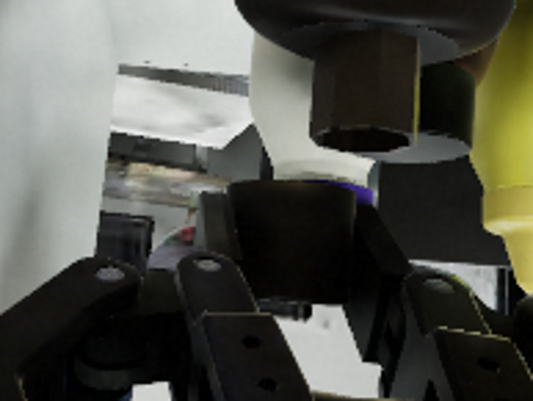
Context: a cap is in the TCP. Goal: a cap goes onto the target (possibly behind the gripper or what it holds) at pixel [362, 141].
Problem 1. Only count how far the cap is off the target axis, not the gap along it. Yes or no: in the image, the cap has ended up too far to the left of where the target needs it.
Yes
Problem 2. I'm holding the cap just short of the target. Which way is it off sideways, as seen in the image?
Left.
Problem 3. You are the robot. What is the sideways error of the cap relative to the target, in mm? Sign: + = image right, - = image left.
-15.8 mm
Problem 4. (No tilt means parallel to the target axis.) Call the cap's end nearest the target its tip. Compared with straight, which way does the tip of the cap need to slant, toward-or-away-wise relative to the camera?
Away from the camera
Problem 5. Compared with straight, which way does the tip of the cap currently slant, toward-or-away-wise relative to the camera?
Toward the camera
